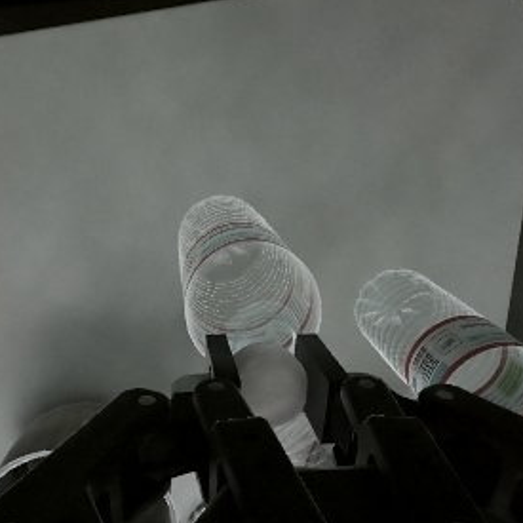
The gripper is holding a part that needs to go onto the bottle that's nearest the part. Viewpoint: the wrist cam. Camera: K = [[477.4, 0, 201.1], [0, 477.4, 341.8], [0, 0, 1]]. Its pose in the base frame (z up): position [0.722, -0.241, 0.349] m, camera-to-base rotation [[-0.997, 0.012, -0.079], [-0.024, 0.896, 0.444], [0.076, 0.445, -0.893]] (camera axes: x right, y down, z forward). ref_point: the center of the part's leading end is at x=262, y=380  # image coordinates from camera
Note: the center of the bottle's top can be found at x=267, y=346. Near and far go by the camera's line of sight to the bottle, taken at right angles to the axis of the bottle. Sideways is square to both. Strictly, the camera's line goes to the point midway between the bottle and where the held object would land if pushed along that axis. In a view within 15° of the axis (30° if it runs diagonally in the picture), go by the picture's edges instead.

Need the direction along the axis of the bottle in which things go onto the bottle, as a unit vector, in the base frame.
[0.00, 0.00, -1.00]

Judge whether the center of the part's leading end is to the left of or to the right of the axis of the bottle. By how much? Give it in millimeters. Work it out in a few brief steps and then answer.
Leading end at x=262, y=380, bottle at x=267, y=346
Gap along the axis ≈ 26.6 mm
Pushed straight on, it lands at x=249, y=345
Its miss has a component of 16.4 px to the left
Scale that way ≈ 2.54 px/mm
Offset = 16.4 / 2.54 = 6.5 mm
Final answer: 6.5 mm left

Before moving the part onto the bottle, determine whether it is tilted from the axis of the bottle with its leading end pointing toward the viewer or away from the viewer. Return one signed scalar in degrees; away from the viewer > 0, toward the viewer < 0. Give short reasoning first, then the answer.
Leading end at x=262, y=380
10 mm back along its center line: x=268, y=390
If it were straight, that would be at x=268, y=396
The difference has a component of 5.0 px toward the viewer
At about 2.55 px/mm, that's 5.0 / 2.55 = 2.0 mm
Its back end leans asin(2.0 / 10) = 12° that way, so its leading end points away from the viewer
Final answer: 12

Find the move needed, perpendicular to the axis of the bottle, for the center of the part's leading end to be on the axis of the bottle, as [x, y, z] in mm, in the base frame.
[-7.2, 0.4, 0.0]

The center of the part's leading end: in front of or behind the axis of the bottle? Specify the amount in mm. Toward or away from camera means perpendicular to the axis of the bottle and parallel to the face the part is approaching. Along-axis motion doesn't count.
3.3 mm in front

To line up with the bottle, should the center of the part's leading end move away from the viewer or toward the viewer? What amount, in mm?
3.3 mm away
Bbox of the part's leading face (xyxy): [222, 342, 301, 417]
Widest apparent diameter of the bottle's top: 72 px
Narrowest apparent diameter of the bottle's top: 62 px
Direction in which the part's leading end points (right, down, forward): [-0.07, -0.24, 0.97]
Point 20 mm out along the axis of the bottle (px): x=278, y=371
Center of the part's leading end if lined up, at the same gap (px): x=282, y=381
